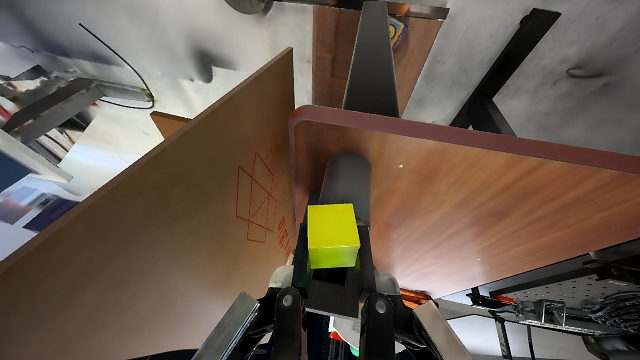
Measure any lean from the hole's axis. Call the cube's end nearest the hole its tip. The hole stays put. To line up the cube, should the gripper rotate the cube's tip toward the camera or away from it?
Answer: Rotate the tip 5° away from the camera.
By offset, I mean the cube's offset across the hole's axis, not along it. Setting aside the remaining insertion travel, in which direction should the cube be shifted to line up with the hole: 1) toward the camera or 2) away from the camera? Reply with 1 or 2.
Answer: 2
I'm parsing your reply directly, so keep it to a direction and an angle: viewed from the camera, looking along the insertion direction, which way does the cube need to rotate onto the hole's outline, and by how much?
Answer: clockwise 13°
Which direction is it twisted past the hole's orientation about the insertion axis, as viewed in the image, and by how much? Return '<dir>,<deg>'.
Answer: counterclockwise,13
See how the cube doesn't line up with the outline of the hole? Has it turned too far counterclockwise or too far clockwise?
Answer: counterclockwise
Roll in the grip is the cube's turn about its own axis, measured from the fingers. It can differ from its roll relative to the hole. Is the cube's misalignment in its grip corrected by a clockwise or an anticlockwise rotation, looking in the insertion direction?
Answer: Clockwise
